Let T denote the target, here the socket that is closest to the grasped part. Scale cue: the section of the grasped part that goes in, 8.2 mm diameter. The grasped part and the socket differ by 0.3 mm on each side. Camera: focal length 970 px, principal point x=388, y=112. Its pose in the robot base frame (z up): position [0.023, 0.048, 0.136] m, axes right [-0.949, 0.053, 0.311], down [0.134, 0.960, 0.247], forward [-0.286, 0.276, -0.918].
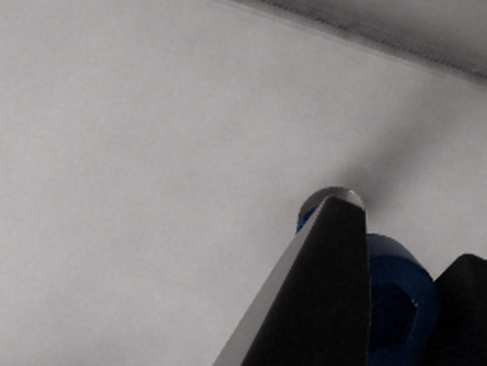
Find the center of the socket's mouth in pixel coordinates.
x=332, y=220
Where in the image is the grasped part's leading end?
x=325, y=233
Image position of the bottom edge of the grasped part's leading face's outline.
x=327, y=265
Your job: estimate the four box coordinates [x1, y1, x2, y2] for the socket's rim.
[298, 187, 365, 252]
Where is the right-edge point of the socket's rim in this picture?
x=365, y=216
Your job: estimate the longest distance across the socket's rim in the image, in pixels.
70 px
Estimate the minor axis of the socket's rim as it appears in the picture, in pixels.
62 px
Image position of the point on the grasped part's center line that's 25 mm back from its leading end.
x=374, y=302
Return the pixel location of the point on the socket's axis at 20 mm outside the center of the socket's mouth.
x=378, y=282
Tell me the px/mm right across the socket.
7.5
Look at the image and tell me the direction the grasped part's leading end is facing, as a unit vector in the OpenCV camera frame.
[-0.26, -0.16, 0.95]
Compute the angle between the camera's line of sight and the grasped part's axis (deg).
20.1 deg
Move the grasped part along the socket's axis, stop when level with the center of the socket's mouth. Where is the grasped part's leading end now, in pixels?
x=319, y=225
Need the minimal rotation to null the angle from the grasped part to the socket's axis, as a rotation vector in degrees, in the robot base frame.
[-5, -3, 0]
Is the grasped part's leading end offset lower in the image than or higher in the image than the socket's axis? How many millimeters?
0 mm
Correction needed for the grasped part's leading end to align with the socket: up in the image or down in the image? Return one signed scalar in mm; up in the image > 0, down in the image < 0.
0
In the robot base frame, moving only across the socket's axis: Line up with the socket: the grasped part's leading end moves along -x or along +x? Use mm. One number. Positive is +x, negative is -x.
-2
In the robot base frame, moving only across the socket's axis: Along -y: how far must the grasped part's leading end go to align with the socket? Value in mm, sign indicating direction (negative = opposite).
0
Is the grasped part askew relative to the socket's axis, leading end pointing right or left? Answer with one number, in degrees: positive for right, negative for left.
3.0
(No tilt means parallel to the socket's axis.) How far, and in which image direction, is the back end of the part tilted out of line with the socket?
3.0° to the left
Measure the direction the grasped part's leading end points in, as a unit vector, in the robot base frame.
[-0.05, 0.09, -0.99]
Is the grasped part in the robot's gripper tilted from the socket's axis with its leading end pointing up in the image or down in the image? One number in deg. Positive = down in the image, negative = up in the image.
5.2
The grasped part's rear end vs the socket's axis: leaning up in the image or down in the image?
Up
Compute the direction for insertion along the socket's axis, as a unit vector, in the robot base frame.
[0.00, 0.00, -1.00]
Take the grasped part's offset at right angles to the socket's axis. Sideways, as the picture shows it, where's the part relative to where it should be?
Too far left
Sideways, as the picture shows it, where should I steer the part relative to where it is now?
Further right
